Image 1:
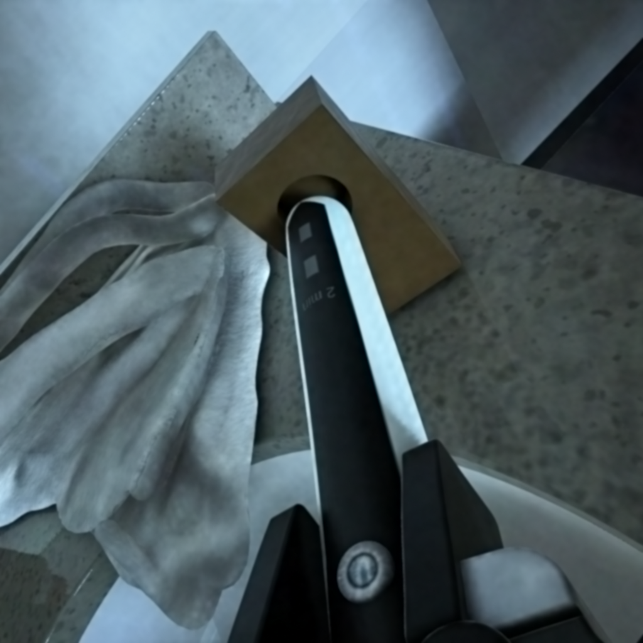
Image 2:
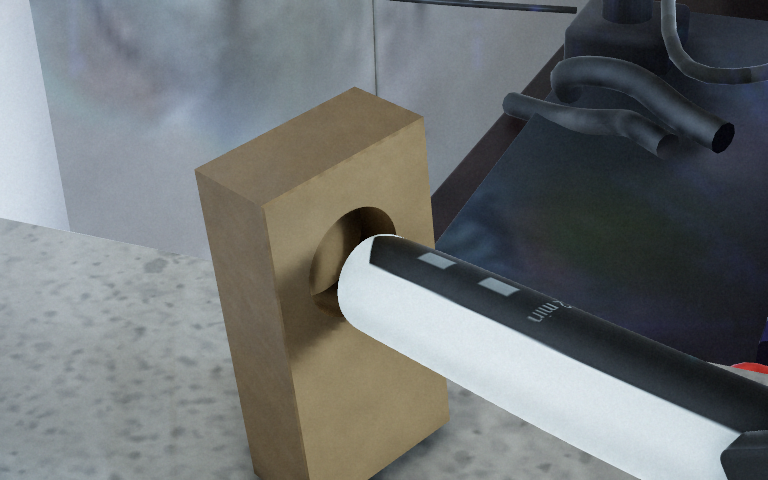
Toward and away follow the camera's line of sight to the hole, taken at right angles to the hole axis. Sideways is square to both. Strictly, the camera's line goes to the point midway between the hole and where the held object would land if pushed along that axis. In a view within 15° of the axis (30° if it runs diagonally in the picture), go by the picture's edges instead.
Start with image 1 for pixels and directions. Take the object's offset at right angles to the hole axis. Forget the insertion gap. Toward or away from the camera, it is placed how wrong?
Too far away from the camera
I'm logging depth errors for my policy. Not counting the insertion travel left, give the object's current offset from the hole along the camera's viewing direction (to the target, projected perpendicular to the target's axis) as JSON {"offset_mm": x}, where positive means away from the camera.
{"offset_mm": 1.6}
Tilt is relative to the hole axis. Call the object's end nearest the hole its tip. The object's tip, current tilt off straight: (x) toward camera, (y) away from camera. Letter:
y
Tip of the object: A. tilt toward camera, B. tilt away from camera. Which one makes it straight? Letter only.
A
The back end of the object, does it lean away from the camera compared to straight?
No
